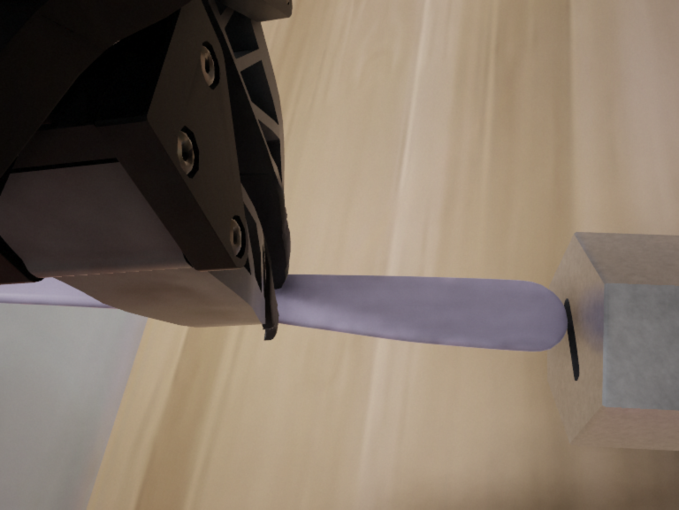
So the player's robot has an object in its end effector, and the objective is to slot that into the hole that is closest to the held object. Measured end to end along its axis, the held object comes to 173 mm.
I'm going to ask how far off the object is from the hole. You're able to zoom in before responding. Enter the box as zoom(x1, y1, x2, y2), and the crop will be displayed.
zoom(310, 110, 670, 470)
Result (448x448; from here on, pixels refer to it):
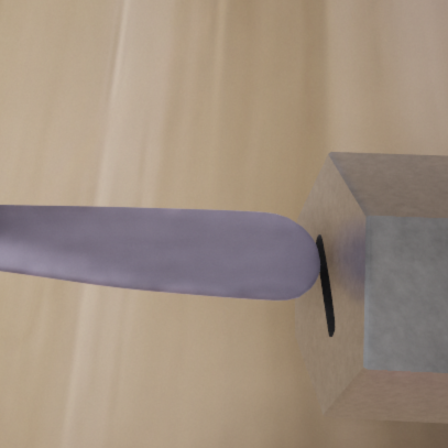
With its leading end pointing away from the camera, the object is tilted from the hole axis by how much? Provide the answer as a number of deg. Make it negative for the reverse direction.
4
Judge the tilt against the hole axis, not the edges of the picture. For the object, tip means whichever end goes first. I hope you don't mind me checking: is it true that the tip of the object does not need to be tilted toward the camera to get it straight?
No
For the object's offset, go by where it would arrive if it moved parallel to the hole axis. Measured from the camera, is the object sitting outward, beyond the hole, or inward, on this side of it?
Inward
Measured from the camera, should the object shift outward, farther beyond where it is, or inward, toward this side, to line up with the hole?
Outward
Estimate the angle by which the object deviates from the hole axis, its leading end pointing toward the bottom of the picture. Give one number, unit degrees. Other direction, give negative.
3
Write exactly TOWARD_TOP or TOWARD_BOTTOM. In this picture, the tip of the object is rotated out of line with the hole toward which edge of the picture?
TOWARD_BOTTOM
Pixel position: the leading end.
(318, 259)
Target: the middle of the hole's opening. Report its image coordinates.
(325, 283)
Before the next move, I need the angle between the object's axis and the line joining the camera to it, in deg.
70
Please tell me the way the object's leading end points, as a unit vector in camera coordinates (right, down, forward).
[1.00, 0.09, 0.02]
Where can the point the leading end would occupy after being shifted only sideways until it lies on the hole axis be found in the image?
(316, 282)
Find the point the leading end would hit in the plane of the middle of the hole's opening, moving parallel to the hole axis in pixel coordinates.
(327, 260)
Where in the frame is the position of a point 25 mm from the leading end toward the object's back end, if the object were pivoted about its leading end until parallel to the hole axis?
(192, 254)
